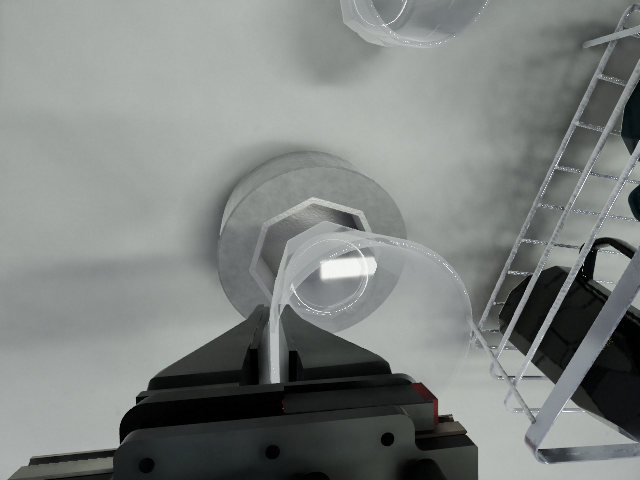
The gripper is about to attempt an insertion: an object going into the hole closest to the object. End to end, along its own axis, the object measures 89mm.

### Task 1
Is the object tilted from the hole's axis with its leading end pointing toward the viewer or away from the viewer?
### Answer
Away
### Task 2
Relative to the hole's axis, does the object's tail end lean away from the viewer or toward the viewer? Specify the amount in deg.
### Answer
10.4° toward
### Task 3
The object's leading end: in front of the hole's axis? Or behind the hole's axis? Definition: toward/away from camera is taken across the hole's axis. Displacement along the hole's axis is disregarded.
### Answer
Behind
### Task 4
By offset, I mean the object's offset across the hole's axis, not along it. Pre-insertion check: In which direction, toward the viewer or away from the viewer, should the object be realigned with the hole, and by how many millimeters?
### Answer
Toward the viewer, 6.6 mm
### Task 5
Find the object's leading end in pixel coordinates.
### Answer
(328, 272)
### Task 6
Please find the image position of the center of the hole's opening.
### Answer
(316, 261)
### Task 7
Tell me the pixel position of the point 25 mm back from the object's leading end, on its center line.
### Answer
(337, 286)
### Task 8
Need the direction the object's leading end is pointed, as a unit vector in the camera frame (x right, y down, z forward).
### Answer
[-0.18, -0.23, 0.96]
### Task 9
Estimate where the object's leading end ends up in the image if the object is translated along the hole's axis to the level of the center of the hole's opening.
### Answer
(326, 267)
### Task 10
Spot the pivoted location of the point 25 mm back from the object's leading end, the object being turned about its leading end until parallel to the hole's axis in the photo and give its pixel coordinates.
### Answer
(337, 293)
